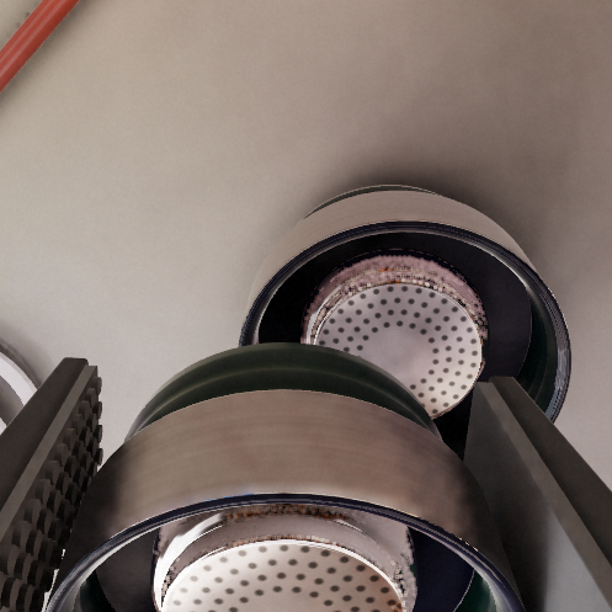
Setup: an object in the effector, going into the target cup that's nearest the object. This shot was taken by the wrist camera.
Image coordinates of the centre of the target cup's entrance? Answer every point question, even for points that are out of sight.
[400, 375]
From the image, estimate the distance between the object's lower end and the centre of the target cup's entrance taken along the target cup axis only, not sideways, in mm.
17.0 mm
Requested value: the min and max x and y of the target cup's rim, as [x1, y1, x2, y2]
[245, 229, 563, 499]
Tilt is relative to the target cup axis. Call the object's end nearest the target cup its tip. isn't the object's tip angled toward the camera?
yes
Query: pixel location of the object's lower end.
[283, 470]
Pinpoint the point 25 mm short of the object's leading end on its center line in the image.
[284, 593]
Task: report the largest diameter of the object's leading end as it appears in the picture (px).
314 px
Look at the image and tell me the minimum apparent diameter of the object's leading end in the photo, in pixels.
235 px
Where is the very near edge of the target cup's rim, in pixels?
[399, 228]
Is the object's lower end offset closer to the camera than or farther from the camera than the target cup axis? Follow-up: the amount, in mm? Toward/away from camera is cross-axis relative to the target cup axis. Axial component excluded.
Farther, 9.3 mm
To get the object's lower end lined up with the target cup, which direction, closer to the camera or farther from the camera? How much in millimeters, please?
Closer, 9.3 mm
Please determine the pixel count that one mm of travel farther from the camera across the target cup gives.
4.2
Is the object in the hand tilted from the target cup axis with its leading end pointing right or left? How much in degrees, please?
Left, 3°
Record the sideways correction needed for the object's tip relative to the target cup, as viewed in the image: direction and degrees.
Right, 3°
